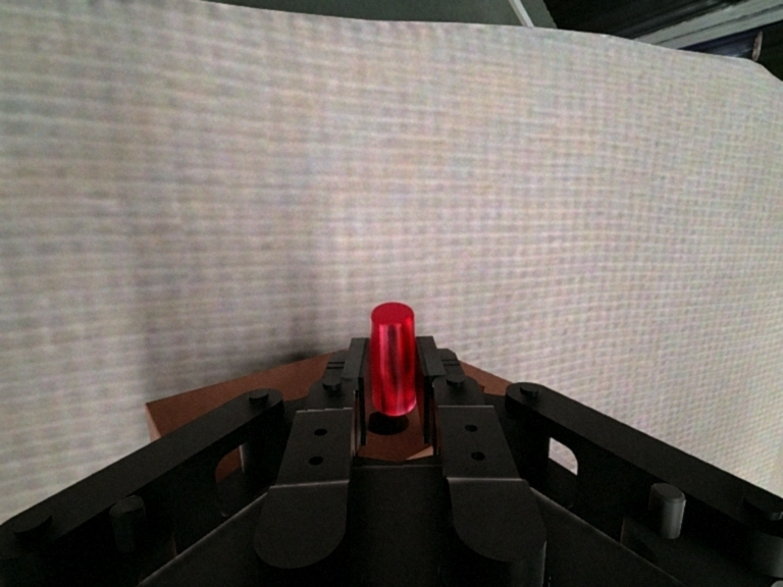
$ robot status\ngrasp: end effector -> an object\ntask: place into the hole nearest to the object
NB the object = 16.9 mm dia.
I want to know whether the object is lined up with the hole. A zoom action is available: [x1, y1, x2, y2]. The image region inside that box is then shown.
[280, 260, 480, 460]
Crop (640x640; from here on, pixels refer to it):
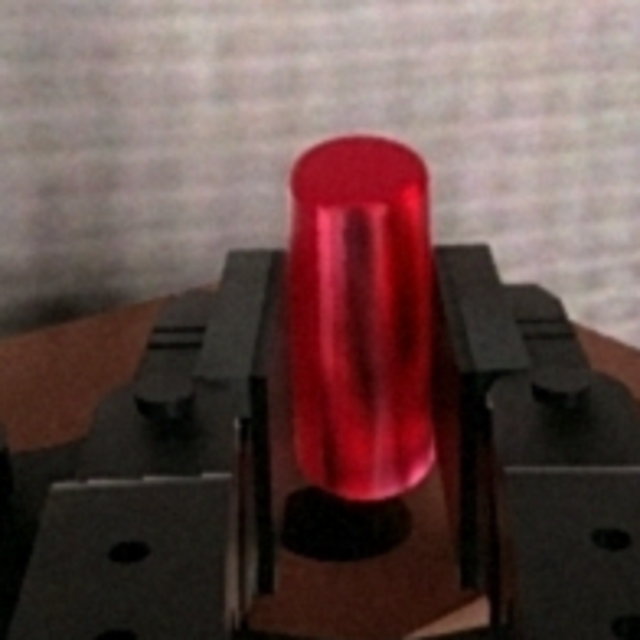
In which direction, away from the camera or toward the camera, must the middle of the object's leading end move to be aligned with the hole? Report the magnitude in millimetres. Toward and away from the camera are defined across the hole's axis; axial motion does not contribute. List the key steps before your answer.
Leading end at [365, 448], hole at [340, 520]
Gap along the axis ≈ 8.6 mm
Pushed straight in, it lands at [365, 510]
Its miss has a component of 9.4 px away from the camera
Scale that way ≈ 4.35 px/mm
Offset = 9.4 / 4.35 = 2.2 mm
Answer: Toward, 2.2 mm
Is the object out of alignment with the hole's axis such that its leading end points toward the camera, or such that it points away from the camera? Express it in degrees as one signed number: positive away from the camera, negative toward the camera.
+16
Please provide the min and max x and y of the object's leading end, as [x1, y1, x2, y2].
[296, 400, 434, 500]
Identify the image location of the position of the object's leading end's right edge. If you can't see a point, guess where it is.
[434, 447]
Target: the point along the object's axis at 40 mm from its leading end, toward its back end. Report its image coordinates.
[359, 176]
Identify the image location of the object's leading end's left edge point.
[296, 449]
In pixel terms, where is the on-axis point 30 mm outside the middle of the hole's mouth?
[339, 292]
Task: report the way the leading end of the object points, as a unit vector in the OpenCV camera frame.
[0.02, 0.86, 0.51]
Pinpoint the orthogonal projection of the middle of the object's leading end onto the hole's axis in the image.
[340, 457]
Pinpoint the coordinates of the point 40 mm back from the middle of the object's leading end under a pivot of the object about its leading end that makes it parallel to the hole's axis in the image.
[365, 134]
